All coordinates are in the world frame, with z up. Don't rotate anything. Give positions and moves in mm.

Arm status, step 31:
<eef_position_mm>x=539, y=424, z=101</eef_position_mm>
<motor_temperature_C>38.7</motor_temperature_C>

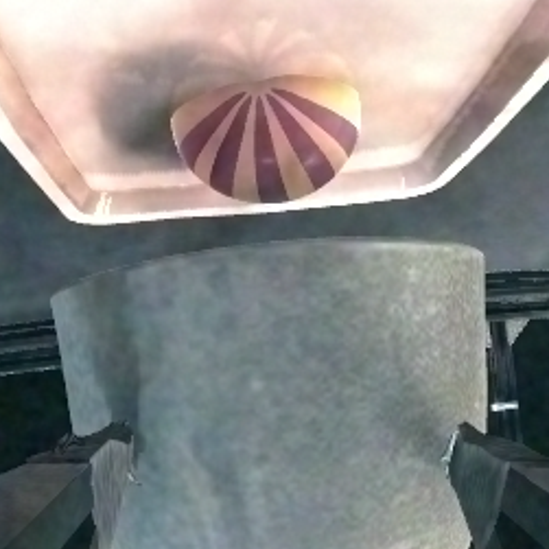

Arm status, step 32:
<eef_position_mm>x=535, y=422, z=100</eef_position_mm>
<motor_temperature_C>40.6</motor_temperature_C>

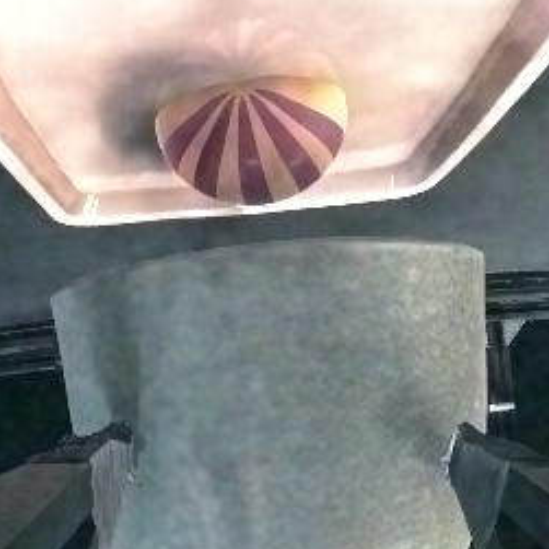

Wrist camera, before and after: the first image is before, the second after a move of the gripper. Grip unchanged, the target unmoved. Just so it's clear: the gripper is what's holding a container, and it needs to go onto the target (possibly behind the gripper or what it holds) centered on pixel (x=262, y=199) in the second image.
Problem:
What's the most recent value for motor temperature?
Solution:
40.6 C
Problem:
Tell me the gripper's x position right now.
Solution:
535
